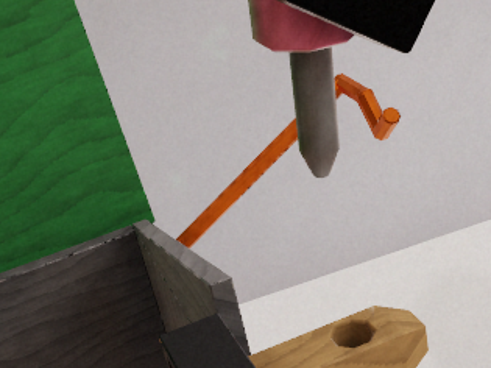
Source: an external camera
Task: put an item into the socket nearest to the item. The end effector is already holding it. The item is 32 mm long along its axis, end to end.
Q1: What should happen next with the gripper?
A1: Tilt the item's top 4° left and 4° toward the camera, pivoting on its bottom. Then guide it straight in.
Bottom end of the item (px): (321, 175)
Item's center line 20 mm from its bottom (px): (308, 30)
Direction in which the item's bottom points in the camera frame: [0.15, 0.87, 0.48]
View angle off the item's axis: 66°
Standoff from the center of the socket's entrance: 0.0269 m
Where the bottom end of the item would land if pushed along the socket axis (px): (349, 331)
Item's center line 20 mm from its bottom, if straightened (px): (297, 35)
